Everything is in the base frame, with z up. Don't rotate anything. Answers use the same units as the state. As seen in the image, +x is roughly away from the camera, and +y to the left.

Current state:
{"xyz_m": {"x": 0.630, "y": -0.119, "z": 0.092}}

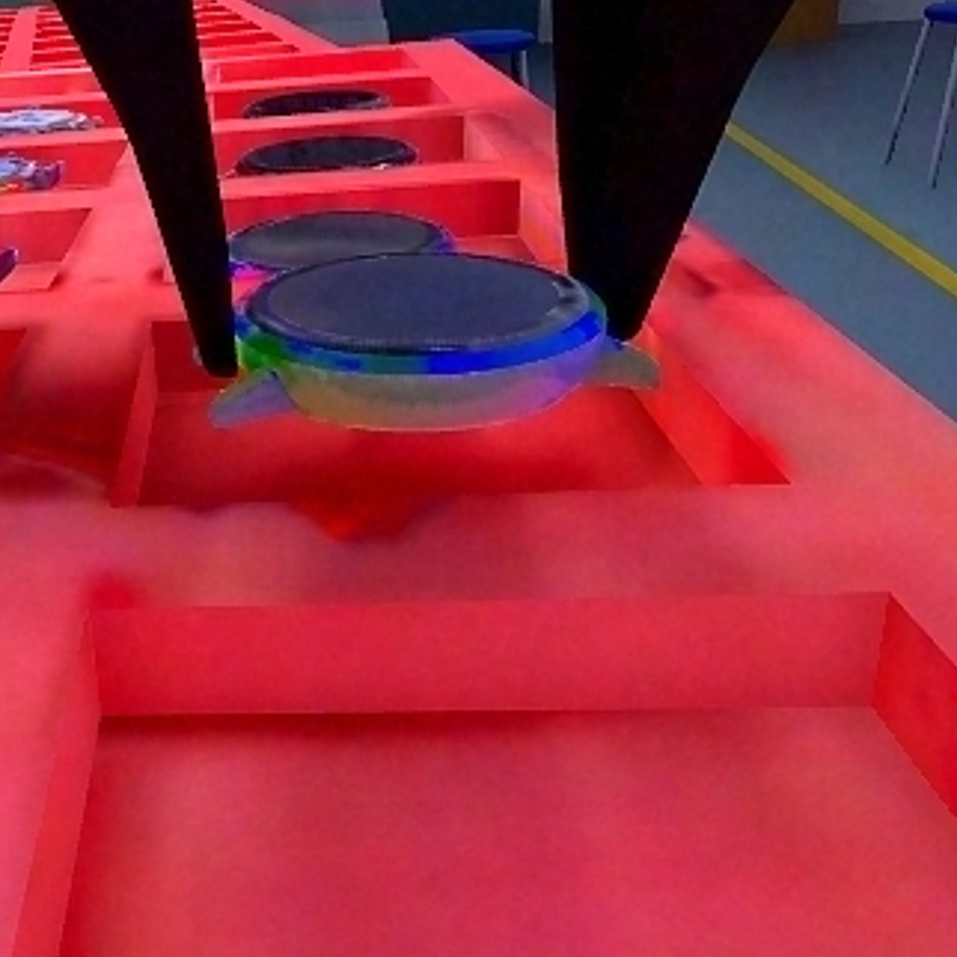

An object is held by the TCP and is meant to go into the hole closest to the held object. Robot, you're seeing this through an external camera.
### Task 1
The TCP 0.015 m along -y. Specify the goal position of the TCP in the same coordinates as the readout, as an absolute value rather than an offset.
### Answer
{"x": 0.630, "y": -0.134, "z": 0.092}
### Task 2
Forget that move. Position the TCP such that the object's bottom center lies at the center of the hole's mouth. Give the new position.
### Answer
{"x": 0.633, "y": -0.119, "z": 0.090}
